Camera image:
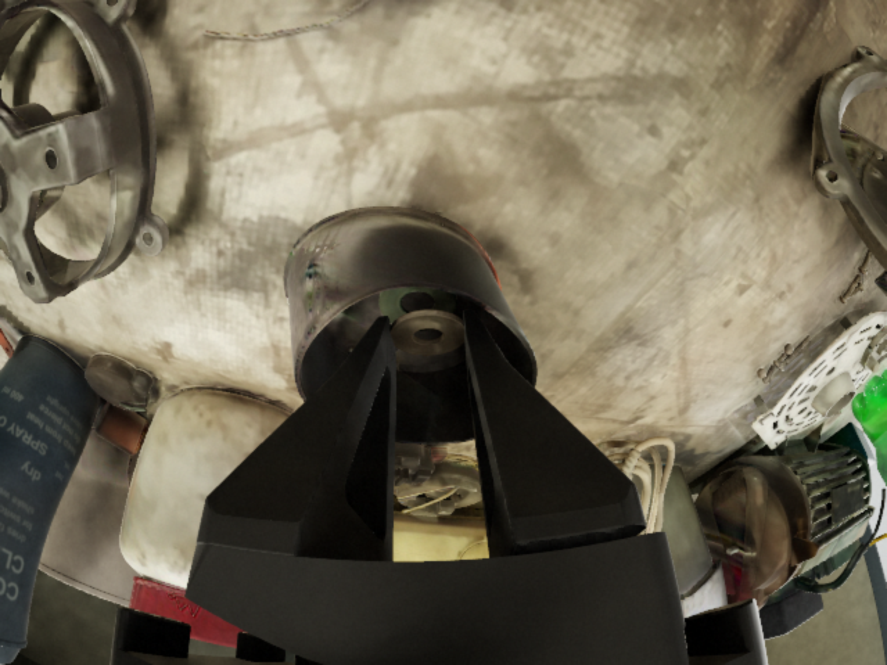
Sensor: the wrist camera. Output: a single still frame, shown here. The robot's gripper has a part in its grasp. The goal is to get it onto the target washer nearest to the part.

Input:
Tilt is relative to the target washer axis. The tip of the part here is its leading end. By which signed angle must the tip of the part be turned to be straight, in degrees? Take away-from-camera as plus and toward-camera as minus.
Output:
+11°
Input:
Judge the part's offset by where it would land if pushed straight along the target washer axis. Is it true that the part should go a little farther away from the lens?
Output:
Yes
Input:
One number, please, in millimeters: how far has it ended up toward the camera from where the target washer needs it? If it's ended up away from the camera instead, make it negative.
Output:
+2.5 mm
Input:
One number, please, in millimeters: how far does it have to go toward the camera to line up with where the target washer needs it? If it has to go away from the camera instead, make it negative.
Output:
-2.5 mm
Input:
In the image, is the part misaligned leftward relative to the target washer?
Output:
No
